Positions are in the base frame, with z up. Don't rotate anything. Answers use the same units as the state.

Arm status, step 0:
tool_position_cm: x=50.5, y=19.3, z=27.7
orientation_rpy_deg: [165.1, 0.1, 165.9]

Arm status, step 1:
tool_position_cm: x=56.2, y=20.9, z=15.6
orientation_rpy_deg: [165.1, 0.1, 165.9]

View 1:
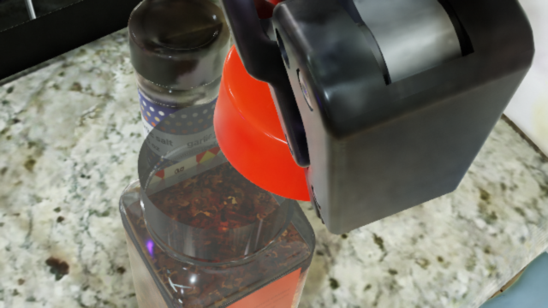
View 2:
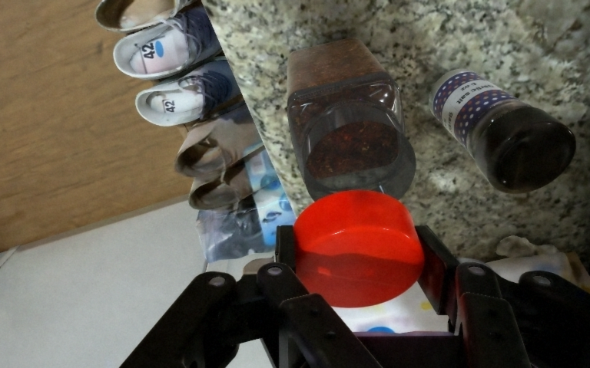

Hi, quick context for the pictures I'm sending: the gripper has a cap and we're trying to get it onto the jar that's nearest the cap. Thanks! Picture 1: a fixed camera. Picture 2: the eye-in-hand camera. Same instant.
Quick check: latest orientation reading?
[165.1, 0.1, 165.9]

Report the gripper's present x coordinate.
56.2 cm

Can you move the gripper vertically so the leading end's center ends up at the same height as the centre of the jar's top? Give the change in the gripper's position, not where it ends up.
x=0.0, y=0.0, z=-1.1

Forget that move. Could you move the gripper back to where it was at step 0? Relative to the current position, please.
x=-5.7, y=-1.6, z=12.1
